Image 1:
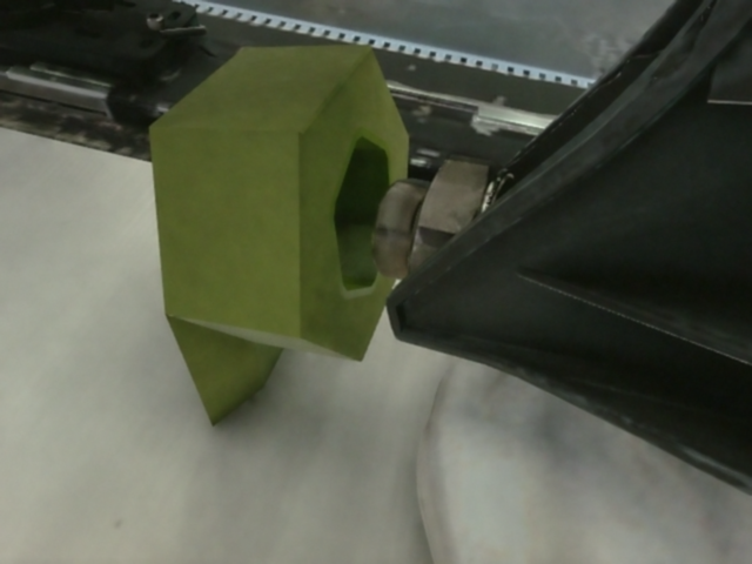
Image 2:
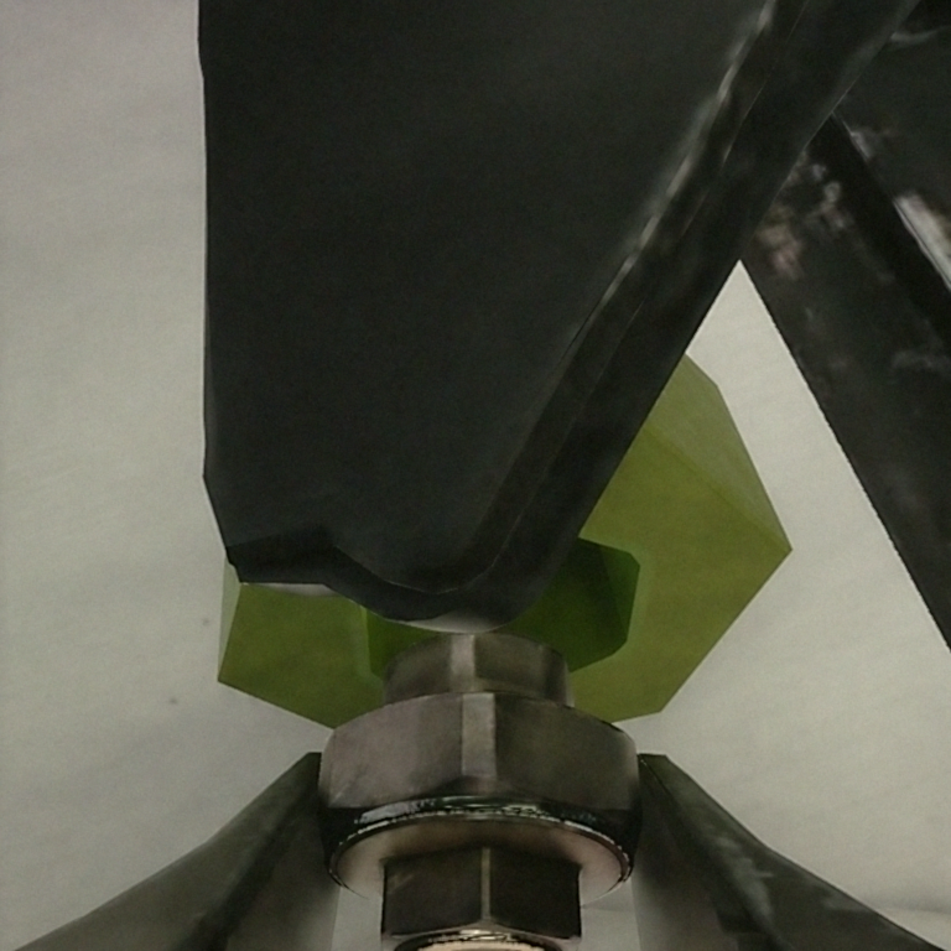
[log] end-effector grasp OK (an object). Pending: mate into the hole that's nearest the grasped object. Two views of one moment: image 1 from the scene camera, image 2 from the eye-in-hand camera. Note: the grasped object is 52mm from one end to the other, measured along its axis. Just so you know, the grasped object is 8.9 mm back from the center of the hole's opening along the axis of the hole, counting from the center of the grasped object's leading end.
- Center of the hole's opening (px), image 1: (367,217)
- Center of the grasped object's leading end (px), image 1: (392,225)
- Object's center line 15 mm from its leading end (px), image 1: (444,237)
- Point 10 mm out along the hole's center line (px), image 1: (400,219)
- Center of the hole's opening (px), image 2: (500,620)
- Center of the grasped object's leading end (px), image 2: (480,672)
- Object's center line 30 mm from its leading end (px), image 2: (478,885)
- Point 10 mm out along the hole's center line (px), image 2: (510,676)
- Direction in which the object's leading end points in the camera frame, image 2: [0.01, -0.76, 0.65]
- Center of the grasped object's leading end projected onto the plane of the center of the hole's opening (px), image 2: (472,621)
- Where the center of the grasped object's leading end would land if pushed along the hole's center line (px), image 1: (361,222)
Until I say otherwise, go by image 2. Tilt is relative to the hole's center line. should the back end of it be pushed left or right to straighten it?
right
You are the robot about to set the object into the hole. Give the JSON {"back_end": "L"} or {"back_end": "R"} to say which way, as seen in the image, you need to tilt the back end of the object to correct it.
{"back_end": "R"}
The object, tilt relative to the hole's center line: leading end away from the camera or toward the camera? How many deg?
Toward, 2.8°
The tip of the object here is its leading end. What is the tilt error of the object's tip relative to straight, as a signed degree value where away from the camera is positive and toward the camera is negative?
-2.8°
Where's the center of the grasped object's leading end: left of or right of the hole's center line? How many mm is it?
Left, 4.3 mm
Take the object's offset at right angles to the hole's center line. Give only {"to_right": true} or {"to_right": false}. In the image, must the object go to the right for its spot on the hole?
{"to_right": true}
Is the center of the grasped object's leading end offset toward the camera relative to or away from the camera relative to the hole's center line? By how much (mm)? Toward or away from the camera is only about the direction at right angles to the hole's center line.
Toward, 0.8 mm
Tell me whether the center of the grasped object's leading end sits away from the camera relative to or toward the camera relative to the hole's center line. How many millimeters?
Toward, 0.8 mm
